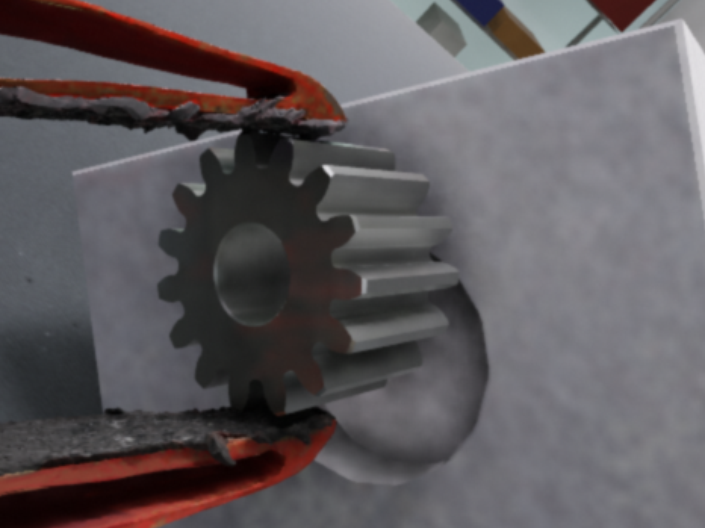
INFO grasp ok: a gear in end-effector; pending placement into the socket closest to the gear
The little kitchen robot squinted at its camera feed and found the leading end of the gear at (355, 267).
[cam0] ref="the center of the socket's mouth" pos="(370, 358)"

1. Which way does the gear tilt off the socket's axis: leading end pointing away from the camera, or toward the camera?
Toward
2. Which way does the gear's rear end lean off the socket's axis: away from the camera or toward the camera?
Away
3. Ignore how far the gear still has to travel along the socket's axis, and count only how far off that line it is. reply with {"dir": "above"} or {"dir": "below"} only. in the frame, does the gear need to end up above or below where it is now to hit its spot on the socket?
{"dir": "below"}
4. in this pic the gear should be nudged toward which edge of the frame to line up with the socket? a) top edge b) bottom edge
b
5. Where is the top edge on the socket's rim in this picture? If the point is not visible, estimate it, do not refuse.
(349, 233)
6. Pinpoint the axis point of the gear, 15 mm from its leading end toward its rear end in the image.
(296, 271)
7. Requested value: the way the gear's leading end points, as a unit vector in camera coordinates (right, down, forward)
[0.51, -0.03, 0.86]
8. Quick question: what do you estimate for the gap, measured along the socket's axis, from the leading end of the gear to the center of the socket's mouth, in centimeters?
0.43
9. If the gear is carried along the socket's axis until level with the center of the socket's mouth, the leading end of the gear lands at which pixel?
(367, 266)
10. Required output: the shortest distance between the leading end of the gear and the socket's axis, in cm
1.64
